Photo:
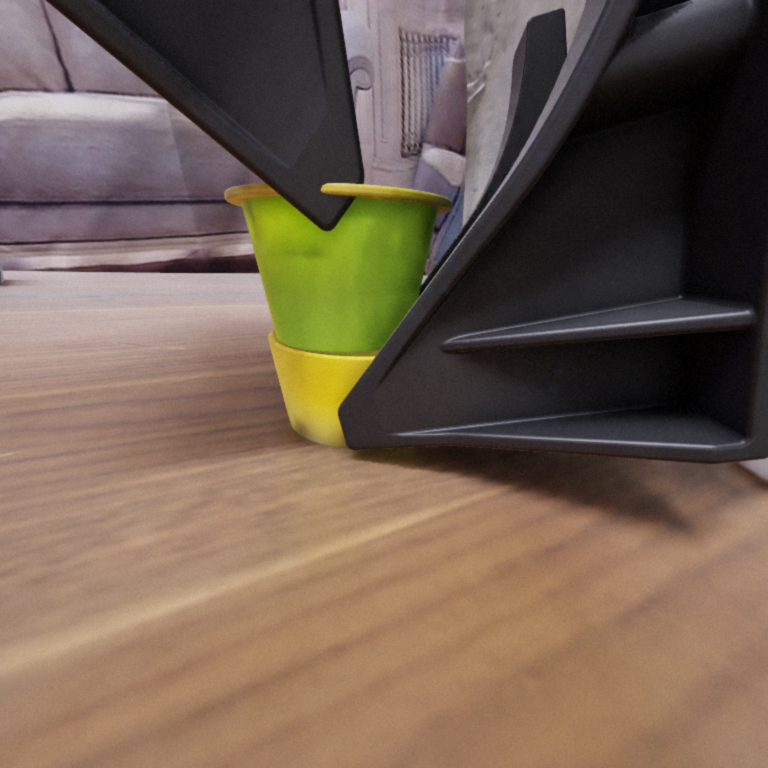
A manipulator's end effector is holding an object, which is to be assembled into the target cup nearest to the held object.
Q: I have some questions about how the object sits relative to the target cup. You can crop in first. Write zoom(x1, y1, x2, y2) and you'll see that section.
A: zoom(80, 110, 480, 510)
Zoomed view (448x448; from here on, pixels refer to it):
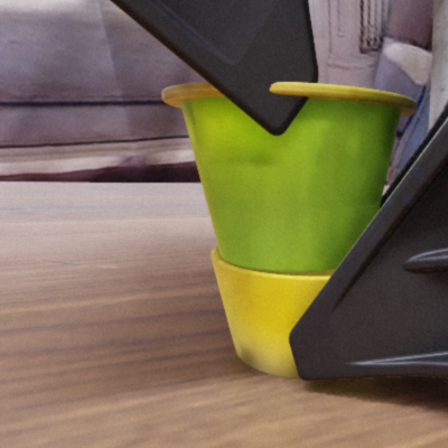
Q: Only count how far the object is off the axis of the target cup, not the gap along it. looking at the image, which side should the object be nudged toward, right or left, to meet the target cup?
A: right
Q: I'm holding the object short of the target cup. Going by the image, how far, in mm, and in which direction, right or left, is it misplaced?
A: 4 mm, left
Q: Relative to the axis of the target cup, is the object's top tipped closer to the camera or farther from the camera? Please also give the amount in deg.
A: 0 deg
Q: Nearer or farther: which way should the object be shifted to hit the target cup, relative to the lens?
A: Farther
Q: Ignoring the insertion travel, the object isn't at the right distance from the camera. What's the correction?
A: Move it farther from the camera.
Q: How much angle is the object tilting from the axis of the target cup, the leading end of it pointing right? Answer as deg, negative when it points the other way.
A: 1
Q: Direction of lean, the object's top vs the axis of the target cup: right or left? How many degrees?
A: 1 deg left
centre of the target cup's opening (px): (309, 250)
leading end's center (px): (296, 251)
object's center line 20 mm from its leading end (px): (295, 171)
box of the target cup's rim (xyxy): [215, 233, 398, 277]
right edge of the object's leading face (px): (369, 251)
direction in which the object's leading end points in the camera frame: [-0.03, 0.93, 0.37]
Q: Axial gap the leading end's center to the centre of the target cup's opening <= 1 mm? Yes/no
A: yes
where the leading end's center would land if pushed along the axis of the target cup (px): (296, 253)
